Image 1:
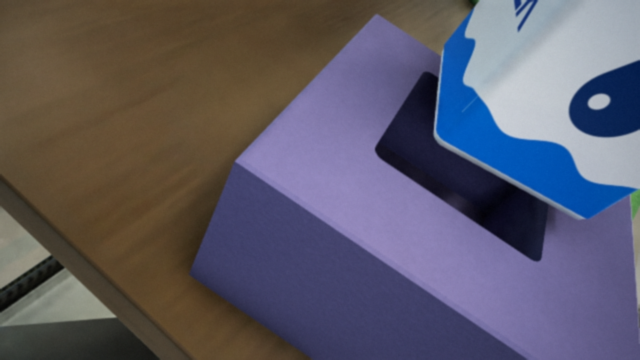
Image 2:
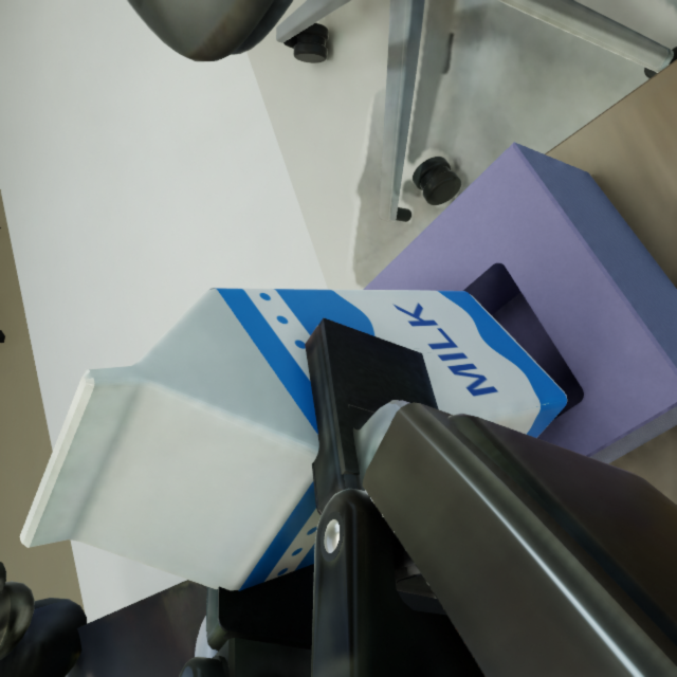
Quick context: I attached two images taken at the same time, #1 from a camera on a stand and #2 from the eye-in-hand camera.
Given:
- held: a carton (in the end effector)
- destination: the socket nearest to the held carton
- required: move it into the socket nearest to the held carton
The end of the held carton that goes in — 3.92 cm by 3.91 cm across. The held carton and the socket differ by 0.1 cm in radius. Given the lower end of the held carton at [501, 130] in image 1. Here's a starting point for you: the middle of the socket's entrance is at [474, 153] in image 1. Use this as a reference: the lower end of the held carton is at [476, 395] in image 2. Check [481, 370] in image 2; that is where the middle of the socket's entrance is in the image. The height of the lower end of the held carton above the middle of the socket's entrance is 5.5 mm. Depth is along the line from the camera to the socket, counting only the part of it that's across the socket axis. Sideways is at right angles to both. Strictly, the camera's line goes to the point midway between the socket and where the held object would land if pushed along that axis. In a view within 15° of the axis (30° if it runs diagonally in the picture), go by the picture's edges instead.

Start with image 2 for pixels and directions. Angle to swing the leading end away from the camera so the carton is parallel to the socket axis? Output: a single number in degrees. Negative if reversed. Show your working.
Leading end at [476, 395]
50 mm back along its center line: [333, 419]
If it were straight, that would be at [341, 411]
The difference has a component of 9.0 px further from the camera
At about 3.62 px/mm, that's 9.0 / 3.62 = 2.5 mm
Its rear end leans asin(2.5 / 50) = 3° that way, so its leading end points nearer to the camera
=> 3

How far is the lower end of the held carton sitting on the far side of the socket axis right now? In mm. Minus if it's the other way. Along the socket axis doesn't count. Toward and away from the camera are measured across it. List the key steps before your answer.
Image 2: leading end at [476, 395], socket at [481, 370]
Image 1: leading end at [501, 130], socket at [474, 153]
Let g be the gap along the axis, d the offset away from image 2's camera, and s the offset downward in image 2
s ≈ 6.1 mm
In image 2 it looks 1.9 mm out along the axis: 0.52 g + 0.85 d - 0.03 s = 1.9
In image 1 it looks 8.0 mm out along the axis: 0.84 g - 0.12 d + 0.52 s = 8.0
Solving: g = 5.6 mm, d = -1.0 mm
=> -1.0

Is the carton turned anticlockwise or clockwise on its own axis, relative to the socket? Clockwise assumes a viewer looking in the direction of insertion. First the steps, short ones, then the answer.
Across its leading end, its midline runs from [431, 344] to [526, 452]
Matched to the socket, that would run from [440, 334] to [514, 462]
So it's rolled about 13° anticlockwise
=> Anticlockwise

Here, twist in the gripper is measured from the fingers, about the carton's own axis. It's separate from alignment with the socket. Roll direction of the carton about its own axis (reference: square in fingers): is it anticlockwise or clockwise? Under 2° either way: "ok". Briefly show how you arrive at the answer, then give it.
Across its leading end, its midline runs from [431, 344] to [526, 452]
Square in the fingers, that would run from [433, 341] to [523, 455]
So it's rolled about 4° anticlockwise
=> Anticlockwise

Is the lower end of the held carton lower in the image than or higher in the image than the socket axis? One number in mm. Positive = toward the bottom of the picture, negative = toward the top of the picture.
6.1

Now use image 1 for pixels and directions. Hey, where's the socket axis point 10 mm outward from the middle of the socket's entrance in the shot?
[502, 125]

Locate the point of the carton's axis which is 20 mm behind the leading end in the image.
[569, 68]

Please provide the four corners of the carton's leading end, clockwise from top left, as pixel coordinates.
[438, 48], [555, 118], [575, 226], [428, 145]

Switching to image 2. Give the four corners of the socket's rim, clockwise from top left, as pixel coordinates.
[394, 349], [499, 258], [589, 397], [464, 478]

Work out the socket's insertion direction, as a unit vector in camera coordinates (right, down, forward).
[0.68, 0.00, 0.73]

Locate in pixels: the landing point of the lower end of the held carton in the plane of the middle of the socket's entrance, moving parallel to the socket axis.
[487, 394]

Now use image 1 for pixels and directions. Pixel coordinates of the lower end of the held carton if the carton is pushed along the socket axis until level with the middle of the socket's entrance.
[486, 145]

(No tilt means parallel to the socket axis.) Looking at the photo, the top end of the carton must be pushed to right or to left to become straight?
left

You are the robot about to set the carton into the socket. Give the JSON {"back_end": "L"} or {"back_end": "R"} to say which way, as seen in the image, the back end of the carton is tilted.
{"back_end": "R"}
